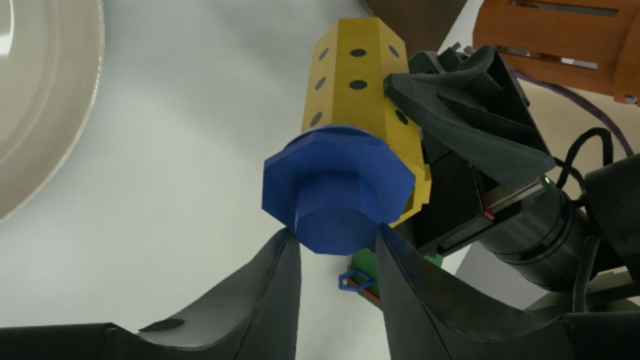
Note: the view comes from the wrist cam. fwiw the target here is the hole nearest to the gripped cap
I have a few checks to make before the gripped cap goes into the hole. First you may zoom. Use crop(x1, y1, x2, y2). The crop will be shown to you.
crop(170, 0, 480, 310)
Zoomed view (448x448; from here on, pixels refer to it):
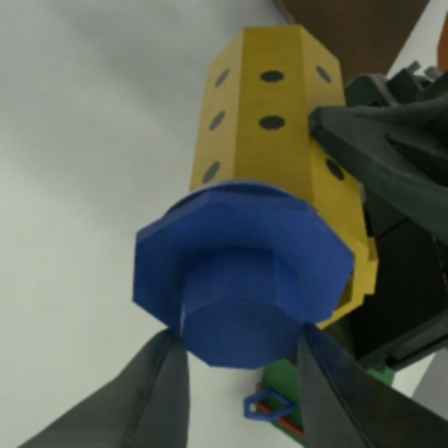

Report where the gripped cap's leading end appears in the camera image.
(238, 234)

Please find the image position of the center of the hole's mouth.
(273, 279)

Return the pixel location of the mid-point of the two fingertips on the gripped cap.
(237, 311)

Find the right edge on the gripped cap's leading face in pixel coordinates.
(315, 233)

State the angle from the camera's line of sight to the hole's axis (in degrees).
45 deg

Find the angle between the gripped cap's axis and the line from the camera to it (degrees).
46 deg

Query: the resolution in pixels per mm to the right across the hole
4.0

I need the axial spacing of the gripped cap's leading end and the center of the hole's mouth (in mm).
3.1 mm

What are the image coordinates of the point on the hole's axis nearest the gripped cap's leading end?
(273, 288)

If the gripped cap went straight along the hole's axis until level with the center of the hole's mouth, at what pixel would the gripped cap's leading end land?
(238, 226)

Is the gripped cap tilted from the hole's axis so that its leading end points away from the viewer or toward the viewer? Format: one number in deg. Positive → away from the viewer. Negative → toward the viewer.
-5

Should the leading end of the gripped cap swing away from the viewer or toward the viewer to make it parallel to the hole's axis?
away

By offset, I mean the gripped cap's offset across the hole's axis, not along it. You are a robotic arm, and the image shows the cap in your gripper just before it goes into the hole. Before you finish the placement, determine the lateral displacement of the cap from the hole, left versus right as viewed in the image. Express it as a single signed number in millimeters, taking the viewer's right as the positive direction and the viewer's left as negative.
-8.8 mm

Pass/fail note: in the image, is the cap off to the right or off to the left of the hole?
Off to the left

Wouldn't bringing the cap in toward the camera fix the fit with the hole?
No

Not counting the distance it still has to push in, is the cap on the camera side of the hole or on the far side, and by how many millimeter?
On the camera side, 17.5 mm.

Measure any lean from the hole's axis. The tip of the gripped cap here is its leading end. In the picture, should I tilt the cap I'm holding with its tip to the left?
No

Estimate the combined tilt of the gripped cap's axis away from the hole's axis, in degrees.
6 deg
